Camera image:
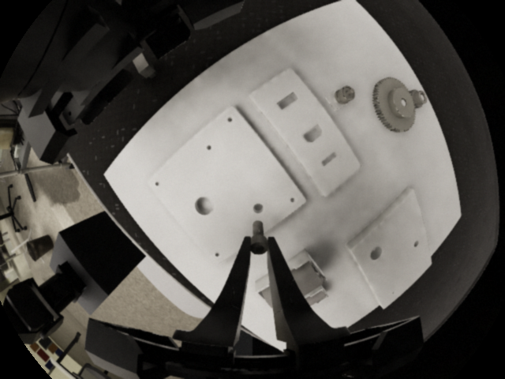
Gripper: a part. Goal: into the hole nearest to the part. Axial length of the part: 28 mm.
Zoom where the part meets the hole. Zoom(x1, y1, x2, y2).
zoom(200, 180, 300, 280)
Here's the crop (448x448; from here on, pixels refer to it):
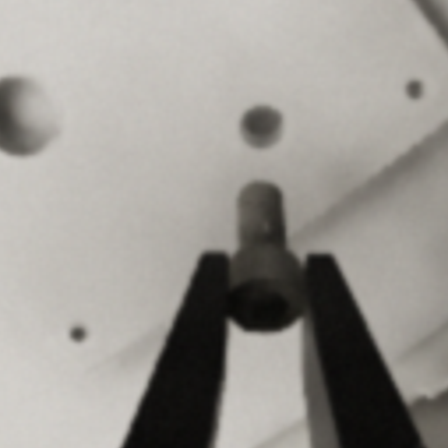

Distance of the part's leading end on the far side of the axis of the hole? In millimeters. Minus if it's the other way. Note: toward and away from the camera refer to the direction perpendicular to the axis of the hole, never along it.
7.2

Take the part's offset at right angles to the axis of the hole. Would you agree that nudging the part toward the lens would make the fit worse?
No

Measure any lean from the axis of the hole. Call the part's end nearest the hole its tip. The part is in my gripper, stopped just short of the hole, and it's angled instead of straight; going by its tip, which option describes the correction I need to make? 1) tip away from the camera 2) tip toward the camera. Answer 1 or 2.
1

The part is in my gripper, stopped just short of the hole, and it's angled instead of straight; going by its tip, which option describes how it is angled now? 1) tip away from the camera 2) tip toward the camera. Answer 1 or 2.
2

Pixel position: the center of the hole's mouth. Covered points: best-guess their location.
[262, 127]

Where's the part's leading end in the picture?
[260, 197]

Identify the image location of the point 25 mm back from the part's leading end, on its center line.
[264, 292]

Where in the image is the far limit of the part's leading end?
[261, 214]

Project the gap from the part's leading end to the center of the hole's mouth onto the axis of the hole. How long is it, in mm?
Can't tell exactly at this size: probably 9 to 27 mm. A closer look would settle it.

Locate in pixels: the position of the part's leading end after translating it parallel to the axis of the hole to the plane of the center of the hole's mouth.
[257, 162]

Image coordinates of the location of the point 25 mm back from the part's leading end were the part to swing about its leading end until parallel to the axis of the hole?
[264, 254]
